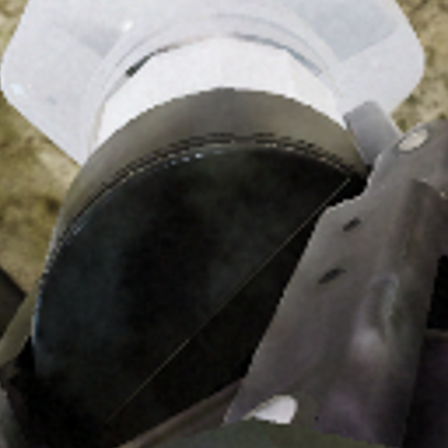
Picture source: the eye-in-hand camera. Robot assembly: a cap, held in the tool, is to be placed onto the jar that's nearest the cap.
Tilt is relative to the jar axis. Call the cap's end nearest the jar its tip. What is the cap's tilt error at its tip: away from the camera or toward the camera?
The tip is off by 6.0° away from the camera.

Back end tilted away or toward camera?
toward

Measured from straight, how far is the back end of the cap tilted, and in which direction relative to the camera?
6.0°, toward the camera
